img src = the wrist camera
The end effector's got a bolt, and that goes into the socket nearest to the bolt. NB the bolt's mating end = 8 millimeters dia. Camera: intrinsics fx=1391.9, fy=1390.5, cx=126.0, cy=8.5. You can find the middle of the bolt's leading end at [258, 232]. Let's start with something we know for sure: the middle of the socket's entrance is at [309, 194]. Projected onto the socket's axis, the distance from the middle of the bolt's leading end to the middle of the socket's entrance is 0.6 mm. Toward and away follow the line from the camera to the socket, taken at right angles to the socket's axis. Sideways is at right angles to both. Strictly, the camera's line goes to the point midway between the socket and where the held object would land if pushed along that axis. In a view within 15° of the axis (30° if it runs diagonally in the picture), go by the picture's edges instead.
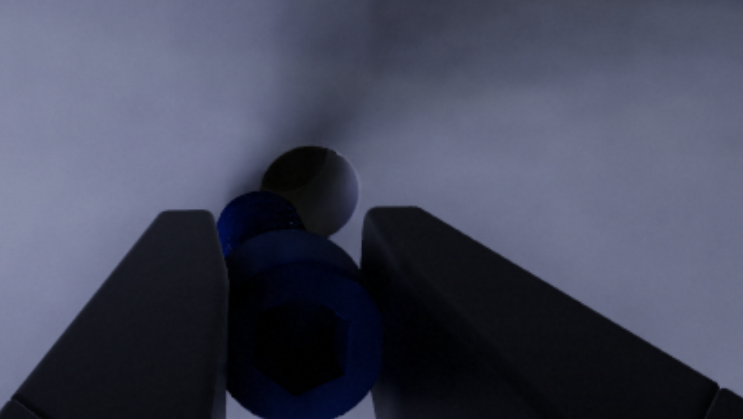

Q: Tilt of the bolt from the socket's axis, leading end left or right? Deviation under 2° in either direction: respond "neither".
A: neither

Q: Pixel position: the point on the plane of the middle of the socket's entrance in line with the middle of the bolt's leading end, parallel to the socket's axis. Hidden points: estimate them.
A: [257, 229]

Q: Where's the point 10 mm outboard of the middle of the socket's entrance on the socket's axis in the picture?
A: [331, 232]

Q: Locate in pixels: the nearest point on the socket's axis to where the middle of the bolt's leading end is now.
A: [310, 196]

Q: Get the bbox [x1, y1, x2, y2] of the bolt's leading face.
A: [213, 188, 302, 275]

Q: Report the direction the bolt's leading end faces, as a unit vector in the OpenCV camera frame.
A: [-0.01, -0.12, 0.99]

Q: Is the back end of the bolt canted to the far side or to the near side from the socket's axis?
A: near side

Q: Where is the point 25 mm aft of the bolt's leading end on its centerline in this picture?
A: [294, 328]

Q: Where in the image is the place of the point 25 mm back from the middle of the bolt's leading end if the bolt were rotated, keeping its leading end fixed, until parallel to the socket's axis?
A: [309, 351]

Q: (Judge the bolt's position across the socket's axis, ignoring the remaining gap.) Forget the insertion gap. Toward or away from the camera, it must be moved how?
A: Toward the camera

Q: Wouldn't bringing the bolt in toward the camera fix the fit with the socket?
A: Yes
